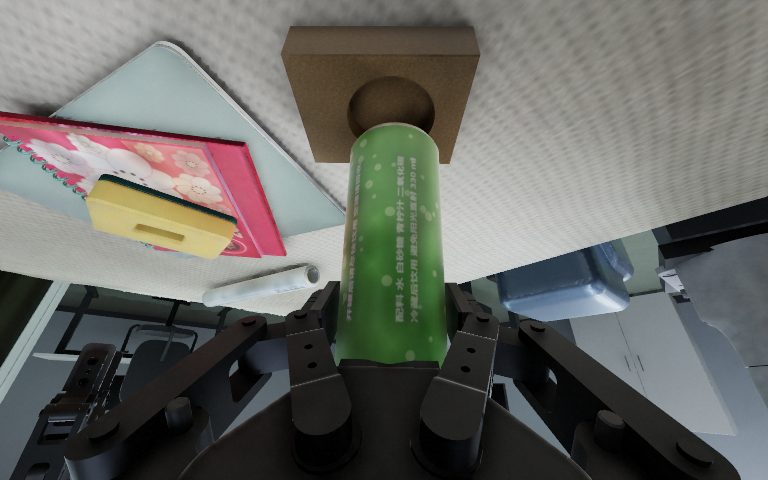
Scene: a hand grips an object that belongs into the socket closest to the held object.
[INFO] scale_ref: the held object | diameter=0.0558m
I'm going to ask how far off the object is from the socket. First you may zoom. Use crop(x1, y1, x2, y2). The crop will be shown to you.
crop(150, 0, 620, 470)
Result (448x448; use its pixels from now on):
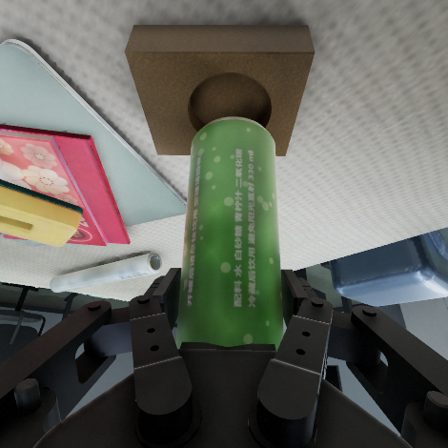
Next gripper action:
Tilt the object's tail end 9 degrees to the near side, pivoting on its leading end. Move the object 3 mm left and 8 mm to the near side. Then push it straight in.
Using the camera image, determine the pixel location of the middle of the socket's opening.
(229, 113)
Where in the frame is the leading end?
(233, 141)
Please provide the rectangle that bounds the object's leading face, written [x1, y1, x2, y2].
[196, 115, 269, 162]
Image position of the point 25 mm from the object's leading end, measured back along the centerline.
(232, 173)
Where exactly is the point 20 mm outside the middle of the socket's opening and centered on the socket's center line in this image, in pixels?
(229, 134)
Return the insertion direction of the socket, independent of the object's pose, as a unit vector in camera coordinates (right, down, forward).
[0.02, -0.88, 0.47]
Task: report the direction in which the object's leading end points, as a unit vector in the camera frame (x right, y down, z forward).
[0.03, -0.95, 0.33]
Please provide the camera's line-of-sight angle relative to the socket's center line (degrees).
38 degrees
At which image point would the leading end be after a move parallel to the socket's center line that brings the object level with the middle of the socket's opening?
(233, 122)
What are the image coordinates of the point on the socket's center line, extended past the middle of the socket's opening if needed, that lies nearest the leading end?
(229, 132)
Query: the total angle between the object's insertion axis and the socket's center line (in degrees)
9 degrees
